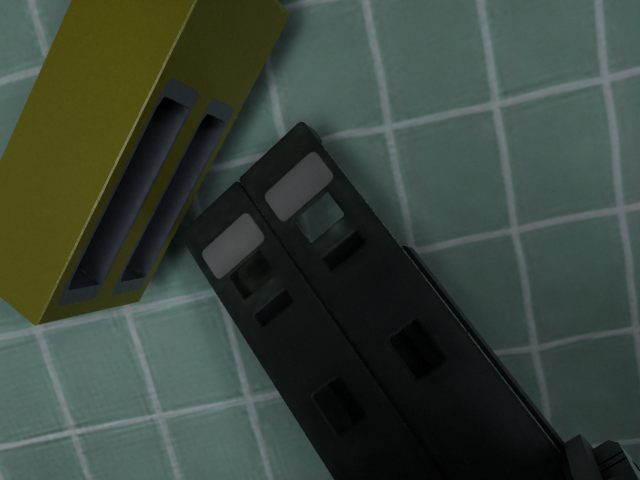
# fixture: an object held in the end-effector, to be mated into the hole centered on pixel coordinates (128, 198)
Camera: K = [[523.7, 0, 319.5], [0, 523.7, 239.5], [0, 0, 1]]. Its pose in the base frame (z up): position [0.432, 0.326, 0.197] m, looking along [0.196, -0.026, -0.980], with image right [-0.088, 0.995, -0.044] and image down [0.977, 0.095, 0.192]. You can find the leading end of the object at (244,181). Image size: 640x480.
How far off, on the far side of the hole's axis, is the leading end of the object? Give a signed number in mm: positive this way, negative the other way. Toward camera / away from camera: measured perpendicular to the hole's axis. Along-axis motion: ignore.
32.3

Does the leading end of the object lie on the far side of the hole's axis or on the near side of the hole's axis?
Far side

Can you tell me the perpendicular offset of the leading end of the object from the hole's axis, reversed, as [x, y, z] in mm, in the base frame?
[9.6, -16.6, 35.7]
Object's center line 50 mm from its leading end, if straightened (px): (365,259)
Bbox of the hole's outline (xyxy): [66, 95, 190, 290]

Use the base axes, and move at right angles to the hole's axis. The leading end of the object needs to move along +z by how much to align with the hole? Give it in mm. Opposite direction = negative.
35.7

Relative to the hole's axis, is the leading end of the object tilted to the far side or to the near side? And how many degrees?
Far side, 2°

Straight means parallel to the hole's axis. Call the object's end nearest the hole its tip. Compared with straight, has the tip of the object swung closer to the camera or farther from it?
farther
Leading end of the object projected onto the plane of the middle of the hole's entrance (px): (216,163)
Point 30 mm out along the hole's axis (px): (208,253)

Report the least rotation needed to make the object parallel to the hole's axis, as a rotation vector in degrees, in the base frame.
[-8, -3, 19]
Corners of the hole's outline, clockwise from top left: (162,95), (190,107), (100,284), (66,290)

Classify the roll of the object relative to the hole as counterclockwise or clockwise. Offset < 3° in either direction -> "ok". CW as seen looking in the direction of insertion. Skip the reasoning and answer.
ok

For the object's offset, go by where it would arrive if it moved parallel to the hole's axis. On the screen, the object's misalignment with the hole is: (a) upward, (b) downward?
(a) upward

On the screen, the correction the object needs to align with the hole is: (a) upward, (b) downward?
(b) downward

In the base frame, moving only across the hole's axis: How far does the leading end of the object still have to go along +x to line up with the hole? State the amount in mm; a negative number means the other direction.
9.6
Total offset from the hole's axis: 40.5 mm
